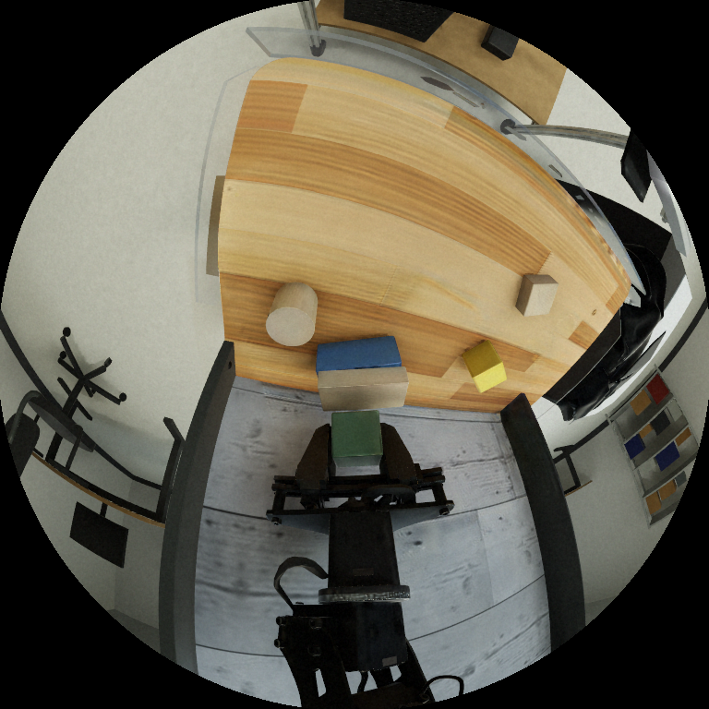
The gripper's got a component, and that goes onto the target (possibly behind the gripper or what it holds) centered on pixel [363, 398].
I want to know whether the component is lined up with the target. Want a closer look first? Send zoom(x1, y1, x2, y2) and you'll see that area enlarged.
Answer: zoom(290, 300, 490, 500)
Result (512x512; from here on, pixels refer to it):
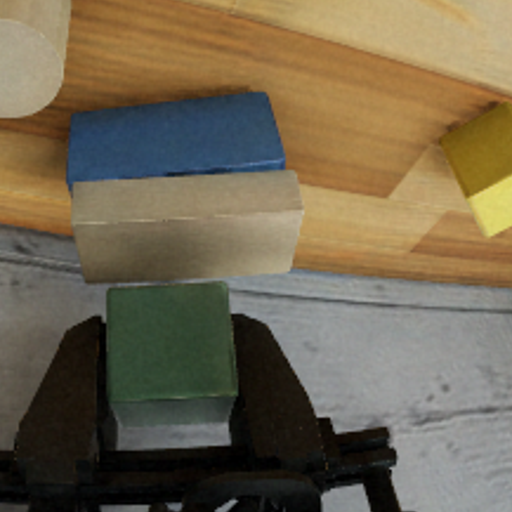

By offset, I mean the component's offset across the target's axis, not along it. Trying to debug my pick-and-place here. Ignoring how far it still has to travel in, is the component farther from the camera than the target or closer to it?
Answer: Farther

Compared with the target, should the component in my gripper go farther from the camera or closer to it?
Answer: It should go closer to the camera.

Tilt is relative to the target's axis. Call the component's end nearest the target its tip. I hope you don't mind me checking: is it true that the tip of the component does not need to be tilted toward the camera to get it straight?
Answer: Yes

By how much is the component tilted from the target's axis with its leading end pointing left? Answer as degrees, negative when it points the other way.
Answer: -1

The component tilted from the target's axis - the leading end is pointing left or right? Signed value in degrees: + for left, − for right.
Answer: -1

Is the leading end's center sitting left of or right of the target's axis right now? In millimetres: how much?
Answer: left, 6.7 mm

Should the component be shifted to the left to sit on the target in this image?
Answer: No

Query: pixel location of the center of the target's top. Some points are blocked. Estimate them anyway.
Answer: [188, 251]

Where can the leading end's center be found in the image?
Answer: [167, 305]

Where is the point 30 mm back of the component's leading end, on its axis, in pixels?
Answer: [173, 413]

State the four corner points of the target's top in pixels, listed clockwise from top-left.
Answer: [69, 224], [305, 210], [291, 272], [84, 285]

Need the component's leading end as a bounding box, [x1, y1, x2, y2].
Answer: [105, 278, 227, 328]

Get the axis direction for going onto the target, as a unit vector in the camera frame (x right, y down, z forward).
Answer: [-0.05, -0.70, 0.71]

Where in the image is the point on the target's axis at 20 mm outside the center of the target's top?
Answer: [194, 315]

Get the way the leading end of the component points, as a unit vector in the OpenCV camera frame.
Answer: [-0.05, -0.78, 0.63]

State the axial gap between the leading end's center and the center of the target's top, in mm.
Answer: 12.4 mm

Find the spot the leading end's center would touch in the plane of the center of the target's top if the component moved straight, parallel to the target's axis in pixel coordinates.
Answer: [165, 267]

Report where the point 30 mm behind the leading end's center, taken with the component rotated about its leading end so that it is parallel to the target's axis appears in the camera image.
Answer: [174, 409]
